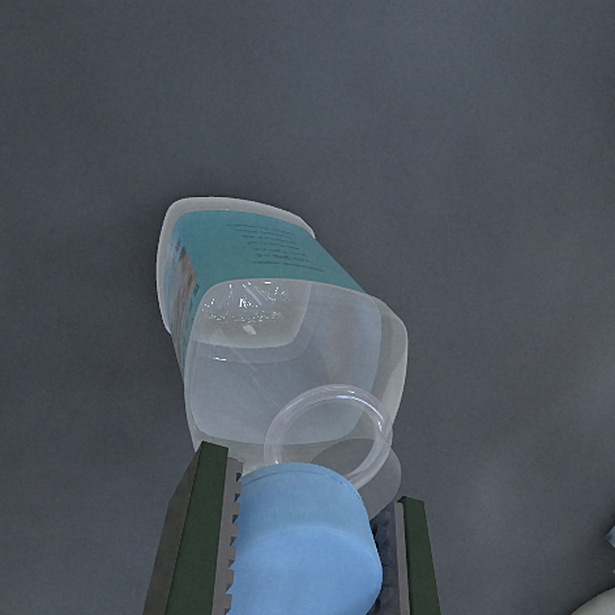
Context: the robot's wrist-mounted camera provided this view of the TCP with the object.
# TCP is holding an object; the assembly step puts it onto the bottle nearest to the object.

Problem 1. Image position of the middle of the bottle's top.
(330,447)

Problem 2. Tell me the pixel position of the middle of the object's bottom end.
(288,525)

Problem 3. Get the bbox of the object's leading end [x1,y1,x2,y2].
[208, 460, 364, 581]

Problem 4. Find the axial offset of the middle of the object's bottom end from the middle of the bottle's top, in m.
0.0337

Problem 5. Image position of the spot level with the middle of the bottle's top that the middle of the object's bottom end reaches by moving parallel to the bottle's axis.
(255,440)

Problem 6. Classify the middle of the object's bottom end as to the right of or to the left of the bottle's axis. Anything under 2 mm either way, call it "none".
left

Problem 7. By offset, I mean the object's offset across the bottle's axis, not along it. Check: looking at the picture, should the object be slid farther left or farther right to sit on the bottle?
Farther right

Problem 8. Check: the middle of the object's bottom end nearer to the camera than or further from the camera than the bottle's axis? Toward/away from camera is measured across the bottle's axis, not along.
nearer

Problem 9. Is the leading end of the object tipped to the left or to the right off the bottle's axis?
right

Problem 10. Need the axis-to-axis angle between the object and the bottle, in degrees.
7
